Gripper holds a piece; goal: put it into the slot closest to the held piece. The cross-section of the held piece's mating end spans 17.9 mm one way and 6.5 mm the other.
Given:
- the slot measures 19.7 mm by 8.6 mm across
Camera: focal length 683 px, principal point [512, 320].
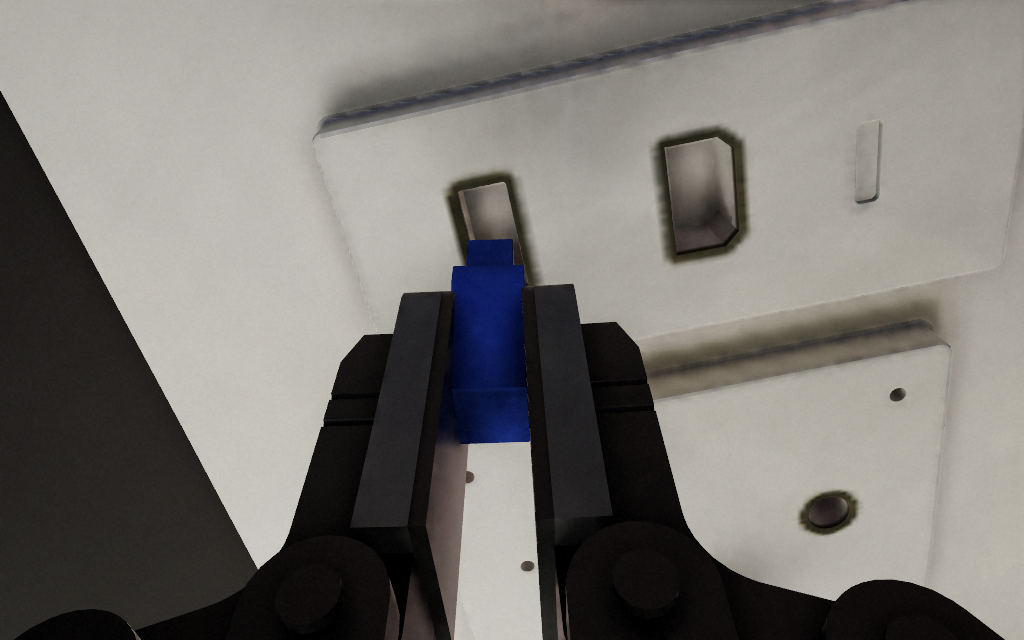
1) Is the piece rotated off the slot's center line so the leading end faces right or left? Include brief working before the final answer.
Leading end at [495, 289]
20 mm back along its center line: [492, 382]
If it were straight, that would be at [497, 358]
The difference has a component of 6.0 px left
At about 7.98 px/mm, that's 6.0 / 7.98 = 0.8 mm
Its rear end leans asin(0.8 / 20) = 2° that way, so its leading end points right
Answer: right
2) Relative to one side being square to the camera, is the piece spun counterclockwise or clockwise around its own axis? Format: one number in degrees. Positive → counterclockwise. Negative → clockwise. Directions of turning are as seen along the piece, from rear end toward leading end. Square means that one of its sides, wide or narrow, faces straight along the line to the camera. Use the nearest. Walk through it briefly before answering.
Across its leading end, its midline runs from [473, 290] to [516, 288]
Square to the camera, that would run from [473, 289] to [516, 290]
So it's rolled about 6° counterclockwise
Answer: +6
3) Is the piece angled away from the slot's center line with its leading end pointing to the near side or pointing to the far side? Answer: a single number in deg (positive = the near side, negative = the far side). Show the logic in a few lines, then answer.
If it were straight, the piece would be seen about 25° from end-on
It's seen about 36° from end-on
Its rear end leans 36 - 25 = 11° to the far side, so its leading end points to the near side
Answer: +11
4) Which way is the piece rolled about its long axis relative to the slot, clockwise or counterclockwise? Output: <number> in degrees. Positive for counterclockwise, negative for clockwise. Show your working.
Across its leading end, its midline runs from [473, 290] to [516, 288]
Matched to the slot, that would run from [474, 293] to [516, 286]
So it's rolled about 8° clockwise
Answer: -8
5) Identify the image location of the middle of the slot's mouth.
[494, 240]
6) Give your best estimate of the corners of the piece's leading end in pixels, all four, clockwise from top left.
[467, 240], [512, 237], [519, 334], [479, 336]
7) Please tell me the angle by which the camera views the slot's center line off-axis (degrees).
21°
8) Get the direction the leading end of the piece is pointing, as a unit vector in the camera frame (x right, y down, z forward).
[-0.01, -0.62, 0.79]
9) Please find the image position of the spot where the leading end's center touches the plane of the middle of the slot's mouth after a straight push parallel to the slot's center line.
[493, 240]
